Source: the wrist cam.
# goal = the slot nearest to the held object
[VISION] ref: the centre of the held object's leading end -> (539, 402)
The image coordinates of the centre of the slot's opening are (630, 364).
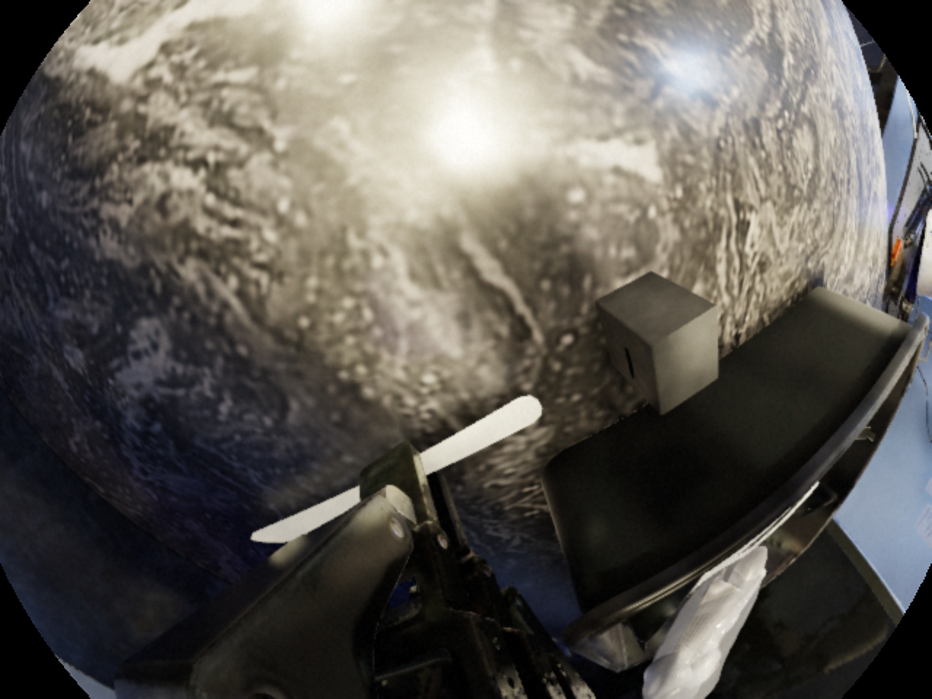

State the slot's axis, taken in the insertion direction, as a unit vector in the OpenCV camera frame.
[0.89, -0.46, -0.07]
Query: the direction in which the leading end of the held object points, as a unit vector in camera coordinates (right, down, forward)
[0.84, -0.52, -0.14]
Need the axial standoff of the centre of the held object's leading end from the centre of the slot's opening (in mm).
33.0 mm
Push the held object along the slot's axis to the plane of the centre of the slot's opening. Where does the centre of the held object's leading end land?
(625, 355)
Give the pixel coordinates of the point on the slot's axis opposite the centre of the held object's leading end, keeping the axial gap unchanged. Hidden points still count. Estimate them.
(544, 411)
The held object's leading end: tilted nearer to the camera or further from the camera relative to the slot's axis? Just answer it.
nearer
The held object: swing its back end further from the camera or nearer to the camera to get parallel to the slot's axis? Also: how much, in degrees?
nearer, 5°
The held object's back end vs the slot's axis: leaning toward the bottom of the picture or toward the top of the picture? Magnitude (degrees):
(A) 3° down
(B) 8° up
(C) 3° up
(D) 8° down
A
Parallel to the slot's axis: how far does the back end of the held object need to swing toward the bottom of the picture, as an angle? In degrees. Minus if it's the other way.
-3
